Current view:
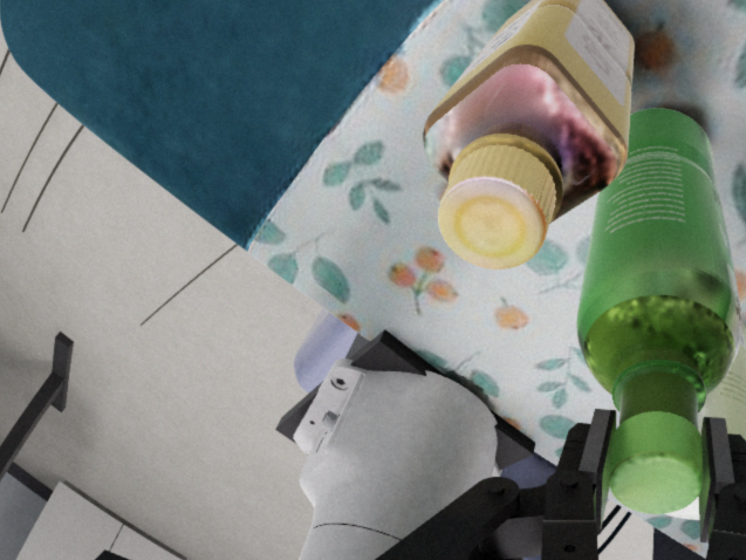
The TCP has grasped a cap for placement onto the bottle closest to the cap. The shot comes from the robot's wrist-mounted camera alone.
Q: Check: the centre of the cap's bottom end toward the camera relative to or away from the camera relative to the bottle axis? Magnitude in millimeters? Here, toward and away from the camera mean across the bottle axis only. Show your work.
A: Leading end at x=657, y=444, bottle at x=658, y=437
Gap along the axis ≈ 2.6 mm
Pushed straight on, it lands at x=657, y=438
Its miss has a component of 0.9 px away from the camera
Scale that way ≈ 1.9 px/mm
Offset = 0.9 / 1.9 = 0.5 mm
Answer: Away, 0.5 mm

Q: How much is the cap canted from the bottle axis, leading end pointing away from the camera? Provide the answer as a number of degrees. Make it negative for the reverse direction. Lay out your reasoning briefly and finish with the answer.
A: If it were straight, the cap would be seen about 52° from end-on
It's seen about 45° from end-on
Its back end leans 52 - 45 = 7° toward the camera, so its leading end points away from the camera
Answer: 7

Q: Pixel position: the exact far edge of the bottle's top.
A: x=657, y=461

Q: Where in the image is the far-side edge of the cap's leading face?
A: x=656, y=475

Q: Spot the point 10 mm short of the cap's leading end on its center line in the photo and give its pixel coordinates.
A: x=656, y=467

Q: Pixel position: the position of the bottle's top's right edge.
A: x=698, y=437

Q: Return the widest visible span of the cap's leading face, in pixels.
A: 90 px

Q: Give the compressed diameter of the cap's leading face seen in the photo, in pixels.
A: 64 px

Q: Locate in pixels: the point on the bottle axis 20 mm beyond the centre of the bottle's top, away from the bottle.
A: x=657, y=488

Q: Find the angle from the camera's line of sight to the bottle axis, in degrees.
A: 52°

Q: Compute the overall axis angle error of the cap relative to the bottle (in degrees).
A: 7°
